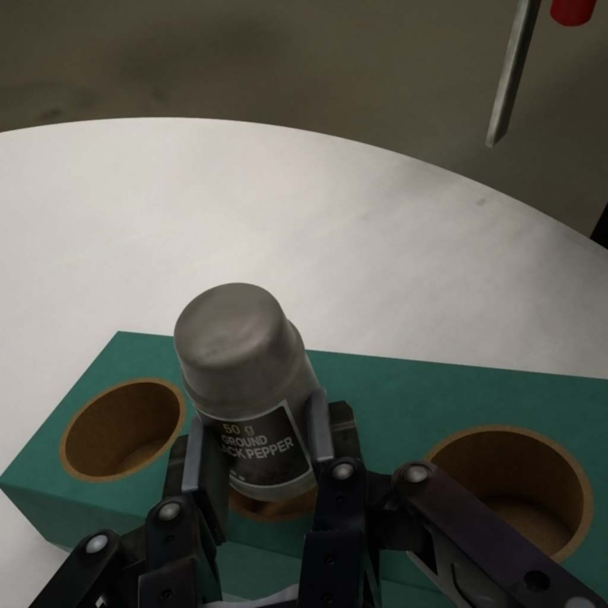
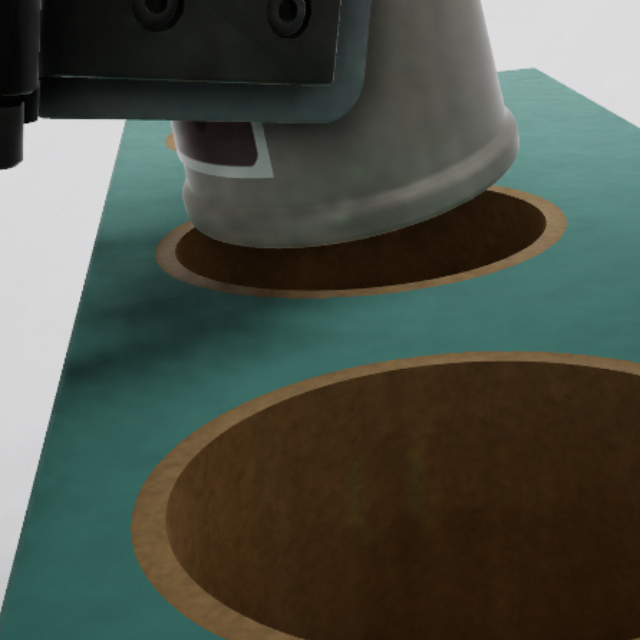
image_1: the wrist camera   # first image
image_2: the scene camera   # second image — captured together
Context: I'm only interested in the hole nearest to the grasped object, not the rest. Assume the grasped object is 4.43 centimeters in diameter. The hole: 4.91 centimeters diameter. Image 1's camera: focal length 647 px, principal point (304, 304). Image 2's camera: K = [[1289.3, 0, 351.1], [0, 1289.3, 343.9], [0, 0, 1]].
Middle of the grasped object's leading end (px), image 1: (279, 443)
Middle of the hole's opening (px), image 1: (285, 455)
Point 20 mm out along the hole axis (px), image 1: (270, 419)
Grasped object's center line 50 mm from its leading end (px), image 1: (243, 359)
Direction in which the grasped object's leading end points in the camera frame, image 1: [0.18, 0.66, 0.73]
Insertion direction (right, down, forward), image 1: [0.23, 0.76, 0.61]
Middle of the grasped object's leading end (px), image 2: (352, 178)
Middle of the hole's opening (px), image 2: (359, 230)
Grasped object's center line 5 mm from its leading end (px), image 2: (345, 142)
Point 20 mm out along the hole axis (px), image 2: (347, 79)
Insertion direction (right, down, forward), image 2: [0.08, 0.93, 0.35]
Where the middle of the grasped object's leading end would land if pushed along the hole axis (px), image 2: (357, 229)
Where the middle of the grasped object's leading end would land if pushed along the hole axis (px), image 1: (283, 455)
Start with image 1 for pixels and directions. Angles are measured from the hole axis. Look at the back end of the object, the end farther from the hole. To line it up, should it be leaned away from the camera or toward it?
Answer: Away
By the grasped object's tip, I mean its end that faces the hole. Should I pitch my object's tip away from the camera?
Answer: No.
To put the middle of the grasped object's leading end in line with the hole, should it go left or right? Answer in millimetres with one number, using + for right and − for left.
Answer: 0.6
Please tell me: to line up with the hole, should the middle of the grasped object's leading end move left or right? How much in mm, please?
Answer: Right, 0.6 mm
